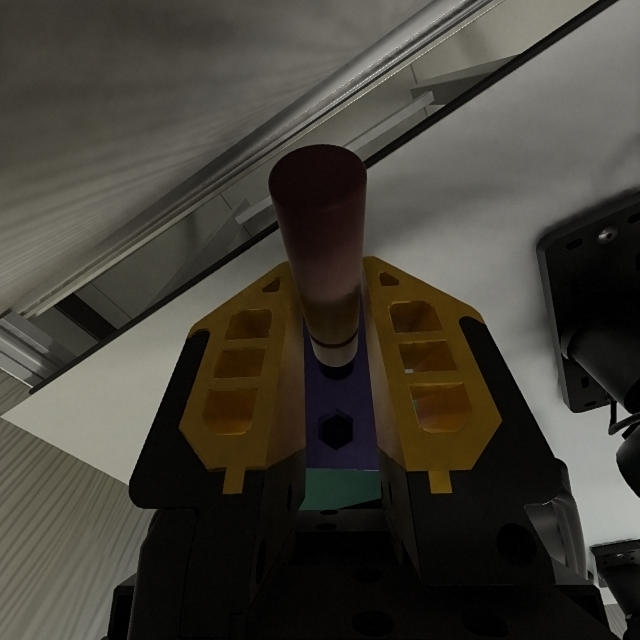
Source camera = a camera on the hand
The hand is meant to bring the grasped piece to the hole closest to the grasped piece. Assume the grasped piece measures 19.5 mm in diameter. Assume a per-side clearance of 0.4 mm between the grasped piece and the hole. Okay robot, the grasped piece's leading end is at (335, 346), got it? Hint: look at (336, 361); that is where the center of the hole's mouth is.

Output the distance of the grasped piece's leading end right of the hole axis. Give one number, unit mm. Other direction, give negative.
0.2
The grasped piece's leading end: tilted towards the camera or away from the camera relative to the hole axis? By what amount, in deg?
Towards, 4 deg
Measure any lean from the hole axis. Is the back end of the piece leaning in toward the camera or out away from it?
away
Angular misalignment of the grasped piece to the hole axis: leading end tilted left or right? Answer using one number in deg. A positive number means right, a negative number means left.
1
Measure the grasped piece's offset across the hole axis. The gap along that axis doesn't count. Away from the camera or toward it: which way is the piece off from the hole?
toward
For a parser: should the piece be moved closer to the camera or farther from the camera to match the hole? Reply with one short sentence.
It should be moved farther from the camera.
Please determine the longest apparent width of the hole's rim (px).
37 px
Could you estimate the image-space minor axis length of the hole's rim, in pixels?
36 px
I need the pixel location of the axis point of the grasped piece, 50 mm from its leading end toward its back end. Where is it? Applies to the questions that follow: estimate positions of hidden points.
(328, 283)
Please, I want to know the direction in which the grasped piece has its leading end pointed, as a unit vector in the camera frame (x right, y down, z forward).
[0.09, 0.46, 0.88]
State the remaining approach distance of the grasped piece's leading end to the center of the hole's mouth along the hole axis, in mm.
31.6 mm
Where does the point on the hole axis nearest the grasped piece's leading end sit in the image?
(334, 342)
